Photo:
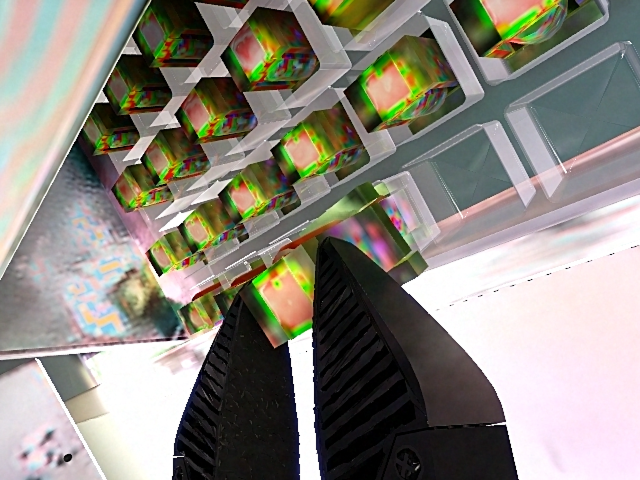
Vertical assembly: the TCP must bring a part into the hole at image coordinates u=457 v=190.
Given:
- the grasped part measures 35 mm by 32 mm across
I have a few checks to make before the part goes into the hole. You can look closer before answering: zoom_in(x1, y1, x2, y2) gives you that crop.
zoom_in(220, 0, 590, 370)
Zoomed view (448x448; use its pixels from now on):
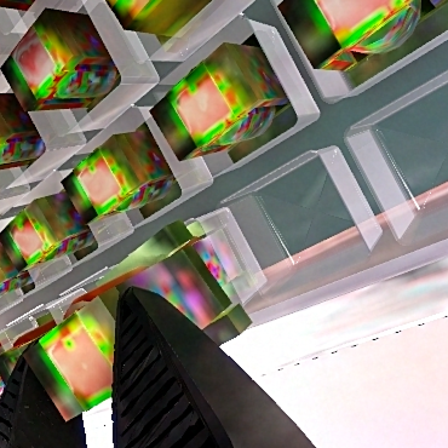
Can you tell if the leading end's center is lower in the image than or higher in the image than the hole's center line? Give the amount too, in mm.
12.6 mm lower
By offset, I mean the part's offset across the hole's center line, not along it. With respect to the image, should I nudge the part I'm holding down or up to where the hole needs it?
up
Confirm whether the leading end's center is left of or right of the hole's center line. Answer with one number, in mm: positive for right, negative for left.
-17.4
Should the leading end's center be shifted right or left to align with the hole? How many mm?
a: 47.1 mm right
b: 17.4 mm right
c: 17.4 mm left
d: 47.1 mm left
b
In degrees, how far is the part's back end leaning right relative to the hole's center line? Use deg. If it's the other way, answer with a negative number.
+0.9
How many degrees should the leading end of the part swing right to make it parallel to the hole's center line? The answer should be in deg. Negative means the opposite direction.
+0.9
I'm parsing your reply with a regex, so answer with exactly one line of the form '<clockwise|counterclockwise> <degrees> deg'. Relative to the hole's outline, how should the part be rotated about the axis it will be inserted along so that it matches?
clockwise 7.5 deg
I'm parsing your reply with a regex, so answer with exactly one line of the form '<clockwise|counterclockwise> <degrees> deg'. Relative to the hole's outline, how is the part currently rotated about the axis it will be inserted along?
counterclockwise 7.5 deg
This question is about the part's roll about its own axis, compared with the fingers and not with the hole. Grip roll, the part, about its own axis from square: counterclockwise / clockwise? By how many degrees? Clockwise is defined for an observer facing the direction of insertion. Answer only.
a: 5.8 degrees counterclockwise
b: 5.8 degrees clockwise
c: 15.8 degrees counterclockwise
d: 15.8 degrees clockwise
a
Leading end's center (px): (184, 291)
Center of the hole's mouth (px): (287, 230)
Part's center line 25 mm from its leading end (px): (142, 320)
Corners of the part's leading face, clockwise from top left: (129, 270), (185, 227), (246, 314), (183, 350)
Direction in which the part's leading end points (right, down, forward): [0.55, -0.31, 0.77]
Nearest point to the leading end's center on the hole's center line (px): (242, 263)
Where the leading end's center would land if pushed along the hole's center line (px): (236, 256)
